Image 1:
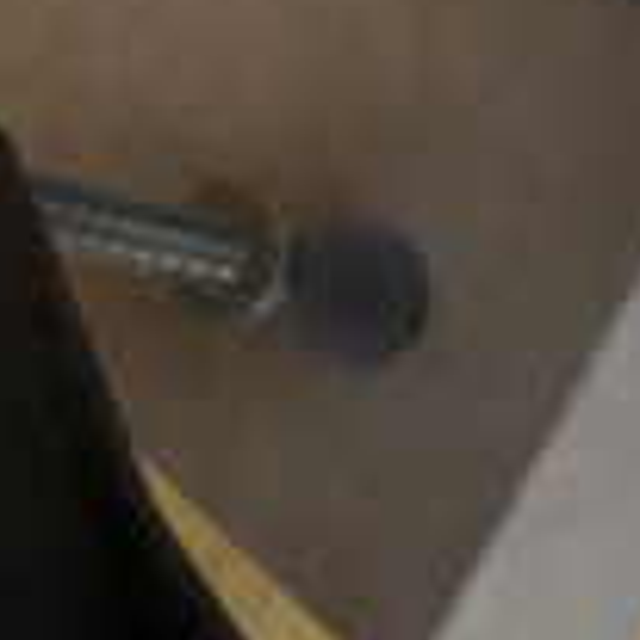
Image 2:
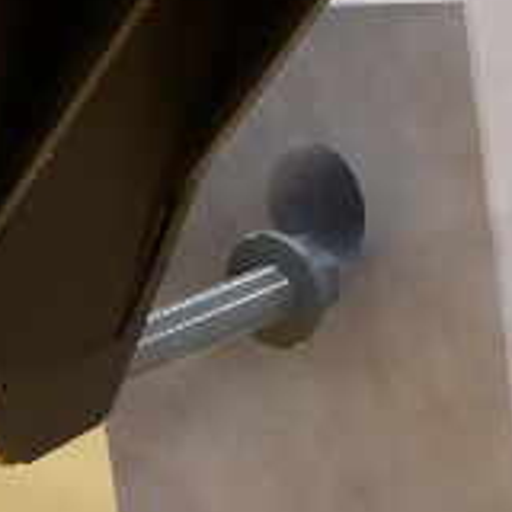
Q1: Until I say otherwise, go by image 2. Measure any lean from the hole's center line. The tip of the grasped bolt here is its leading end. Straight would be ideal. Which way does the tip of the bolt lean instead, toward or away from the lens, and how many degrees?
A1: Away from the lens, 3°
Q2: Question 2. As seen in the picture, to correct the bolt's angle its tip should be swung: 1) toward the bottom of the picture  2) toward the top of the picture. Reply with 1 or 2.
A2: 1
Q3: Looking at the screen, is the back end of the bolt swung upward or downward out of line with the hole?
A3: downward
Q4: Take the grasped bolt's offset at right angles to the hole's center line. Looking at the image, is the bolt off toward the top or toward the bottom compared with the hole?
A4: It's off toward the bottom of the image.
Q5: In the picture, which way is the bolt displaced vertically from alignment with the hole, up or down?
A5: Down
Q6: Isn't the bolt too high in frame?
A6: No
